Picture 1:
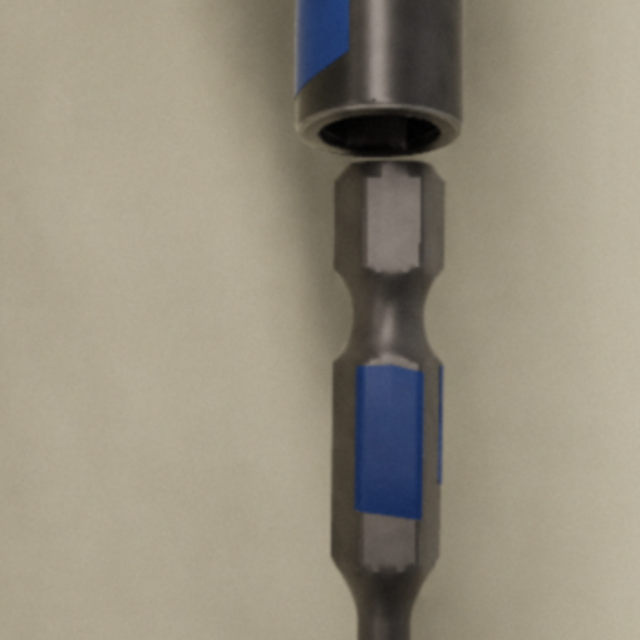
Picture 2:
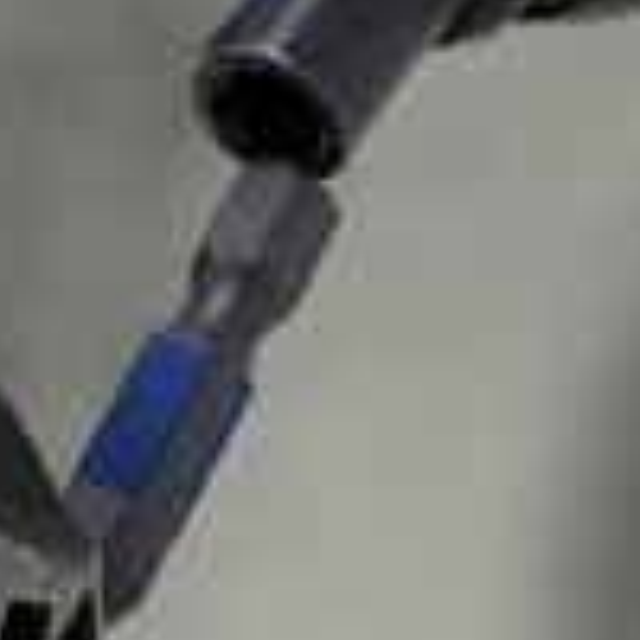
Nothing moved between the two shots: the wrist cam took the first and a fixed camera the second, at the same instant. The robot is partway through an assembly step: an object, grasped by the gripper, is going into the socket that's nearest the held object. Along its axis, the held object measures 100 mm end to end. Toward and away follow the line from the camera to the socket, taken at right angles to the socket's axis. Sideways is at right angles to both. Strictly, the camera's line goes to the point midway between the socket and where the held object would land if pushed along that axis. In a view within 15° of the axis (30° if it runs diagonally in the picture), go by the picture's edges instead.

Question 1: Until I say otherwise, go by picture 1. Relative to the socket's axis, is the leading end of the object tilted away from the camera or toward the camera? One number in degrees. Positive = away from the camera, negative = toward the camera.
-11
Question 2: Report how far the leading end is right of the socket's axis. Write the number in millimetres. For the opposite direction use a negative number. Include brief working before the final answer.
Leading end at [389, 164], socket at [379, 133]
Gap along the axis ≈ 0.5 mm
Pushed straight in, it lands at [389, 156]
Its miss has a component of 10.4 px right
Scale that way ≈ 16.04 px/mm
Offset = 10.4 / 16.04 = 0.6 mm
So: +0.6
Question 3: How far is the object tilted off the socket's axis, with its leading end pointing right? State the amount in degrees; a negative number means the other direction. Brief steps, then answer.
Leading end at [389, 164]
20 mm back along its center line: [386, 474]
If it were straight, that would be at [386, 474]
The difference has a component of 0.7 px left
At about 15.71 px/mm, that's 0.7 / 15.71 = 0.0 mm
Its rear end leans asin(0.0 / 20) = 0° that way
So: 0
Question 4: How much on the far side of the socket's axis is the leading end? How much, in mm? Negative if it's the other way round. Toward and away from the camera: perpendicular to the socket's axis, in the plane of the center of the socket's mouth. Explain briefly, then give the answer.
Picture 1: leading end at [389, 164], socket at [379, 133]
Picture 2: leading end at [294, 190], socket at [267, 118]
Let g be the gap along the axis, d the offset away from picture 1's camera, and s the offset to the right in picture 1
s ≈ 0.6 mm
In picture 1 it looks 1.9 mm out along the axis: 0.95 g + 0.3 d = 1.9
In picture 2 it looks 3.6 mm across the axis (right is positive): 0.66 d + 0.75 s = 3.6
Solving: g = 0.5 mm, d = 4.8 mm
So: +4.8
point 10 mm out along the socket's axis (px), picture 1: [378, 294]
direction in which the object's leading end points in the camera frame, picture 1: [0.00, -1.00, -0.08]
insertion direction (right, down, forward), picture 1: [0.02, -0.99, 0.10]
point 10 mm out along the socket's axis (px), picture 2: [180, 235]
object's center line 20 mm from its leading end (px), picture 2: [138, 482]
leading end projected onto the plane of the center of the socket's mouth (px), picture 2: [298, 184]
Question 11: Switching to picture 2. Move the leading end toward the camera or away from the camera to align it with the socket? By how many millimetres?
toward, 3.3 mm
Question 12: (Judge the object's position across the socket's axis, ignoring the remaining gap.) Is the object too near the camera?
No
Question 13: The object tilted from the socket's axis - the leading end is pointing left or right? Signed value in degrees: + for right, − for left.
-7
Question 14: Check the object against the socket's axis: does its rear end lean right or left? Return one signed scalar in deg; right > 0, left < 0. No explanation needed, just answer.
+7
